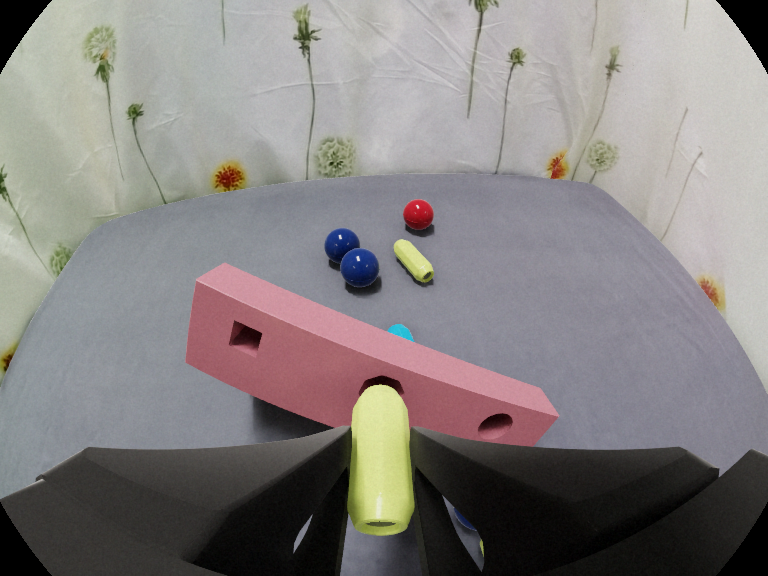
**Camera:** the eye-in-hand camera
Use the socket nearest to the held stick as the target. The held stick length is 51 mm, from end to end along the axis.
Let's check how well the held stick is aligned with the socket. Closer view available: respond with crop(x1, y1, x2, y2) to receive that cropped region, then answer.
crop(230, 226, 580, 576)
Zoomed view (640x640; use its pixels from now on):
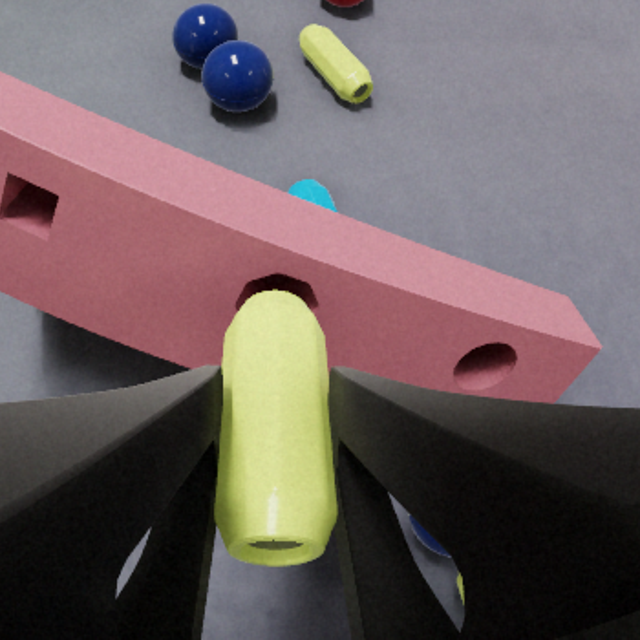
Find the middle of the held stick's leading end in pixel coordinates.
[274, 313]
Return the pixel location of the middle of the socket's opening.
[277, 306]
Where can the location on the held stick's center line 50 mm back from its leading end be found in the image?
[275, 544]
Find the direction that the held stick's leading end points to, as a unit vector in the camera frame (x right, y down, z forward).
[-0.01, -0.40, 0.91]
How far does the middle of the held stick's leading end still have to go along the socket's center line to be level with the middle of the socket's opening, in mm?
16 mm
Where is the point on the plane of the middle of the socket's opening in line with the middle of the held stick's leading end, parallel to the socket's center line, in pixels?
[274, 269]
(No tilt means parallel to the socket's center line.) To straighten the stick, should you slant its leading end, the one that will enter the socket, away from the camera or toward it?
away
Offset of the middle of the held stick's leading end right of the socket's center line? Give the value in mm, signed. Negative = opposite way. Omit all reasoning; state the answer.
-1
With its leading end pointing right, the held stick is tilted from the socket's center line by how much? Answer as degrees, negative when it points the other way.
0
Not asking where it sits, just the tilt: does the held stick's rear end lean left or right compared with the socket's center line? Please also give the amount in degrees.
0 degrees
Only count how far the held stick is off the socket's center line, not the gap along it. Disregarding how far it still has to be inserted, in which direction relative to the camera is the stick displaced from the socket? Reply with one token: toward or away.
toward
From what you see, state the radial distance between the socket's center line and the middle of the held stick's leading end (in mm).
11 mm
